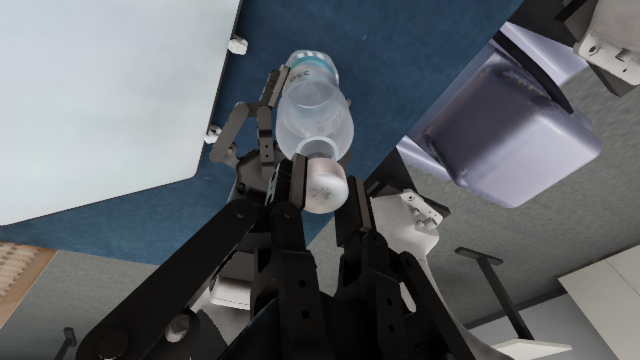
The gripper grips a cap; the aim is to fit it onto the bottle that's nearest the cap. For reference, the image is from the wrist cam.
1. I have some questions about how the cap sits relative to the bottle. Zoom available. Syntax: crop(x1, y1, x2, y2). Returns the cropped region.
crop(250, 70, 390, 210)
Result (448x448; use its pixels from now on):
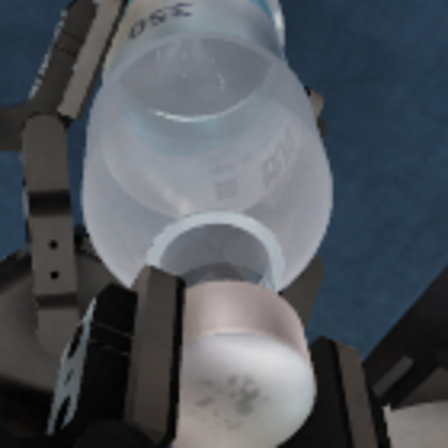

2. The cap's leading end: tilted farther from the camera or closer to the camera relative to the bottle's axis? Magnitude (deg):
Farther, 5°

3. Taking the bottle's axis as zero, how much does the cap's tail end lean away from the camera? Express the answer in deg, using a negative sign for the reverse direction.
-5

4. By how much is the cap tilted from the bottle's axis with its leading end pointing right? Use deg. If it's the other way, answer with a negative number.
-1

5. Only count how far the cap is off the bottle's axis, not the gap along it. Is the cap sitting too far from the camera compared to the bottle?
No

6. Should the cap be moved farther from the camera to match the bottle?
Yes
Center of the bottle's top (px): (214, 270)
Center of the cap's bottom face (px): (223, 347)
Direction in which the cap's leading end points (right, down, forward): [-0.07, -0.63, 0.78]
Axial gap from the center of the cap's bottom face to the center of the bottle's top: 34.3 mm
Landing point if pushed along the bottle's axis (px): (212, 237)
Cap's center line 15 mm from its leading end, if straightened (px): (229, 407)
